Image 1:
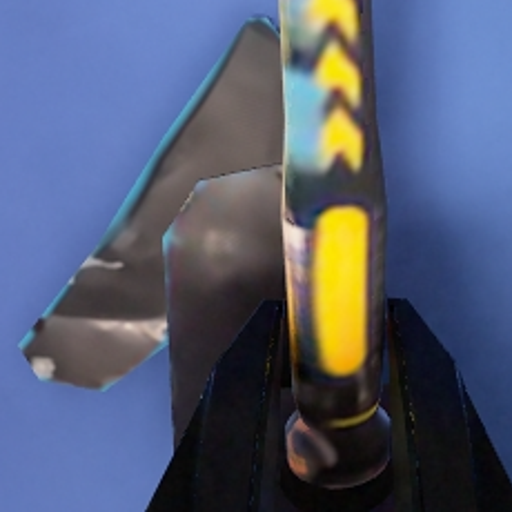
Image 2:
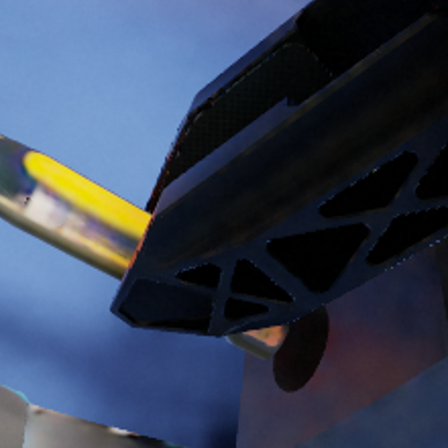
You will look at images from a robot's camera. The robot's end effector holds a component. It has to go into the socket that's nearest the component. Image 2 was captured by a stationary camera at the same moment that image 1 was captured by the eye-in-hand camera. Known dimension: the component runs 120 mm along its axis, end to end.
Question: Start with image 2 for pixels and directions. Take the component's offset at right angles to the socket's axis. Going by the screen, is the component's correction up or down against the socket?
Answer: The correction is down on the screen.
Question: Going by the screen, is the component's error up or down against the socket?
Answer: The error is up on the screen.
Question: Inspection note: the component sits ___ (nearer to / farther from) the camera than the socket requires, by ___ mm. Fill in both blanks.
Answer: Nearer to, 2 mm
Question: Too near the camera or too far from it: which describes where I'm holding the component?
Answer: Too near the camera.
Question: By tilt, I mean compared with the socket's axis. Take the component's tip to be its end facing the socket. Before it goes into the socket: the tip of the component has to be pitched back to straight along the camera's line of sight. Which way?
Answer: Away from the lens
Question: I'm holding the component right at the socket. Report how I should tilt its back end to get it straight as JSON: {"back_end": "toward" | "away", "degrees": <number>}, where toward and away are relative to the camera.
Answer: {"back_end": "toward", "degrees": 2}
